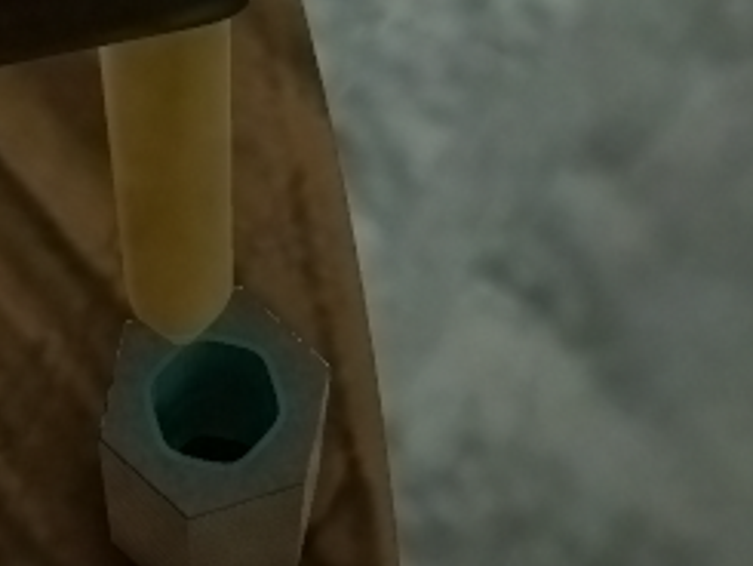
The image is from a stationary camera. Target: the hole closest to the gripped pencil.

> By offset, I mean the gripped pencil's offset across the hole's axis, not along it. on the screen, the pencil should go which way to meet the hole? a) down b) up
a

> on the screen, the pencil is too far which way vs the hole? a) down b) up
b

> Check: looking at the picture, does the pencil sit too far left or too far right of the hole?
Too far left

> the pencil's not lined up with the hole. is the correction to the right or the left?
to the right
